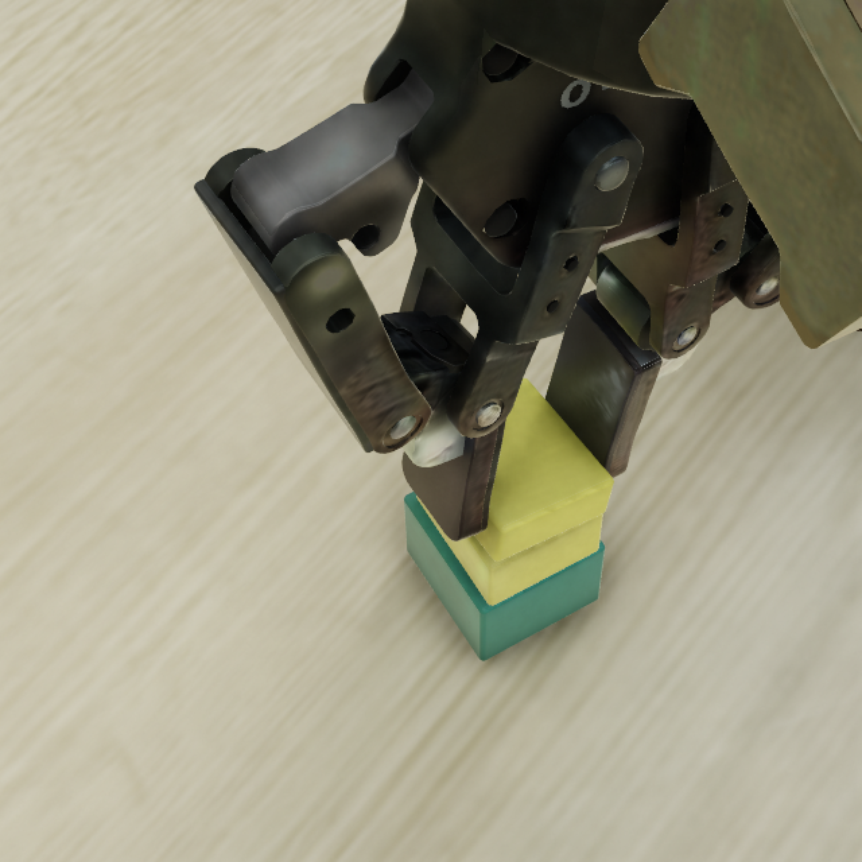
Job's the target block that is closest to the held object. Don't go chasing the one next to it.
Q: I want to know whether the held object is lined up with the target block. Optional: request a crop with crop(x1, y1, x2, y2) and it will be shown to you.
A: crop(250, 340, 660, 750)
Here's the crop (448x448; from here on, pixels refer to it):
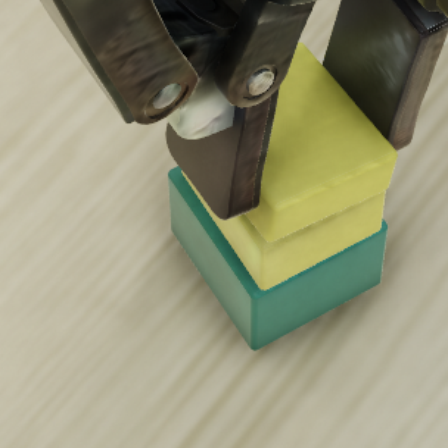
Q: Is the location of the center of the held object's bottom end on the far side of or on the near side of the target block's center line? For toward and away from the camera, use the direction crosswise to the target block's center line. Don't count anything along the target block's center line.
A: Near side
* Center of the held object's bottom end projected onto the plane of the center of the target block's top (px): (280, 176)
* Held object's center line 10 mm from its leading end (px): (288, 123)
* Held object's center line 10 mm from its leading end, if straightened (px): (282, 129)
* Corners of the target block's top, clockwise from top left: (176, 127), (299, 66), (389, 187), (262, 252)
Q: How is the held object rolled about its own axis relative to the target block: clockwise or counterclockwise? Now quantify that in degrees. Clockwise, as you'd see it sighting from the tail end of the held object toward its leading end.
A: Counterclockwise, 2°
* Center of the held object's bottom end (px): (281, 157)
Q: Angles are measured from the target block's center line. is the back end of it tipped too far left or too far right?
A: right
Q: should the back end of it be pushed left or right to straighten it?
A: left
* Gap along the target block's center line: 6.8 mm
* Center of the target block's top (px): (282, 156)
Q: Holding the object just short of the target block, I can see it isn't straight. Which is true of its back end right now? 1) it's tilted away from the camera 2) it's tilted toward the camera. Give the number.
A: 1
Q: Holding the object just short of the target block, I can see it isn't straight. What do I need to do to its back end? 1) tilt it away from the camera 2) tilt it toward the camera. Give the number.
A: 2
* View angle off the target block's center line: 32°
